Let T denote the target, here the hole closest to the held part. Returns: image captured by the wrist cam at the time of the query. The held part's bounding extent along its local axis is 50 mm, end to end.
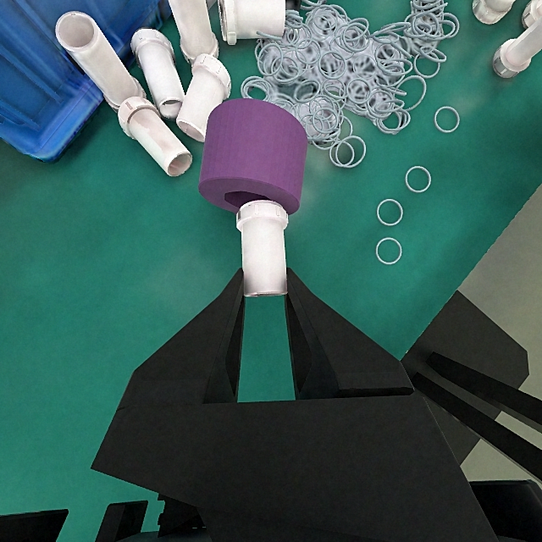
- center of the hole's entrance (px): (250, 202)
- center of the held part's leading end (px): (261, 210)
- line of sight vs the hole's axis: 71.2 degrees
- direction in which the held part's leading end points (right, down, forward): [-0.06, -0.98, 0.18]
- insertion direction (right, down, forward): [0.13, -0.99, 0.02]
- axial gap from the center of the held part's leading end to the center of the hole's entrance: 4.1 mm
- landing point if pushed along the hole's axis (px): (262, 204)
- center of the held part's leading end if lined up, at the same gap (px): (249, 209)
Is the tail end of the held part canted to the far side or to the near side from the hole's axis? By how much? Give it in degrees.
near side, 10.9 degrees
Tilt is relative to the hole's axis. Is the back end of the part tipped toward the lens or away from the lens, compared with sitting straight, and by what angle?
Toward the lens, 10.9°
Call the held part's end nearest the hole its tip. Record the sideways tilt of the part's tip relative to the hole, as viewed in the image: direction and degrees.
Left, 9.5°
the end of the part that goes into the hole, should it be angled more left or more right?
right
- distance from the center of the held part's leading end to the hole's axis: 7.4 mm
